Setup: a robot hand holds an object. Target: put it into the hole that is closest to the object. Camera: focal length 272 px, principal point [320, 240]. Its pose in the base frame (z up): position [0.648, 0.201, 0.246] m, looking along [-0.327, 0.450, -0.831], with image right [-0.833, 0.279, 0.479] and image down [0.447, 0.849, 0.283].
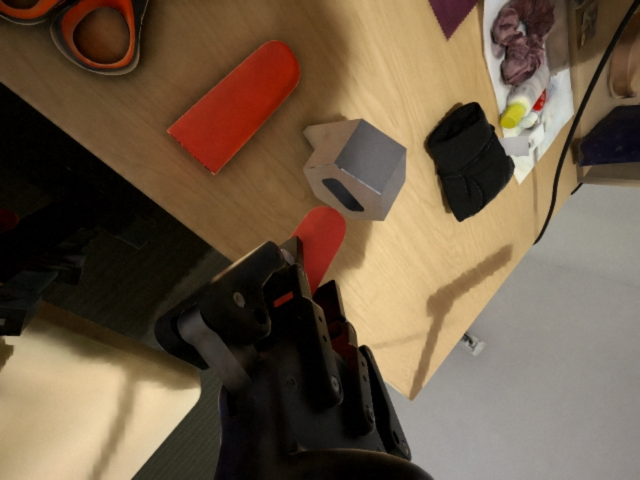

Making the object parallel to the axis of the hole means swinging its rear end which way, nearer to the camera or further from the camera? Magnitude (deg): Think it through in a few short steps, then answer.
If it were straight, the object would be seen about 69° from end-on
It's seen about 69° from end-on
Its rear end leans 69 - 69 = 0°
Answer: 0°

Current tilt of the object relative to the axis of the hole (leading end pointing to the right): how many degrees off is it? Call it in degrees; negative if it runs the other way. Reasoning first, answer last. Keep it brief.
Leading end at [335, 212]
50 mm back along its center line: [300, 268]
If it were straight, that would be at [301, 269]
The difference has a component of 2.0 px to the left
At about 1.4 px/mm, that's 2.0 / 1.4 = 1.4 mm
Its rear end leans asin(1.4 / 50) = 2° that way, so its leading end points to the right
Answer: 2

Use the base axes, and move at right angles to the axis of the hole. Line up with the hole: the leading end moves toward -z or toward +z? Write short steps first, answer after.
Move to the right ≈ -1.4 mm, along [-0.49, 0.68, 0.55]
Move further from the camera ≈ -4.9 mm, along [-0.11, 0.58, -0.81]
z: -1.4 × 0.55 + -4.9 × -0.81 = 3.2 mm
Answer: +z

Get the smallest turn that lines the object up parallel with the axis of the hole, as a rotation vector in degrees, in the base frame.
[0, -1, 1]

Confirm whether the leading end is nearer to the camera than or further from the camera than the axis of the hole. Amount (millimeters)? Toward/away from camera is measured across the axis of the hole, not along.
4.9 mm further

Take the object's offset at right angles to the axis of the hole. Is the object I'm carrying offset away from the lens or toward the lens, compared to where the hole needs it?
It's offset away from the lens.

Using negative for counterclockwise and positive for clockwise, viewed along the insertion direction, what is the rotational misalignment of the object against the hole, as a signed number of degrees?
+8°

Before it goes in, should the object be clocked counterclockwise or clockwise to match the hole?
counterclockwise

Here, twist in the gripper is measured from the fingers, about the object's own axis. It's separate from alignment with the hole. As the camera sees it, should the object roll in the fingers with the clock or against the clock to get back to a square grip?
against the clock

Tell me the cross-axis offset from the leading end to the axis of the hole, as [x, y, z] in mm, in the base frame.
[1.2, -3.8, 3.2]
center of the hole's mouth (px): [343, 195]
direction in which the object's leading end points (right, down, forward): [0.52, -0.82, 0.25]
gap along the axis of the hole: 13.3 mm
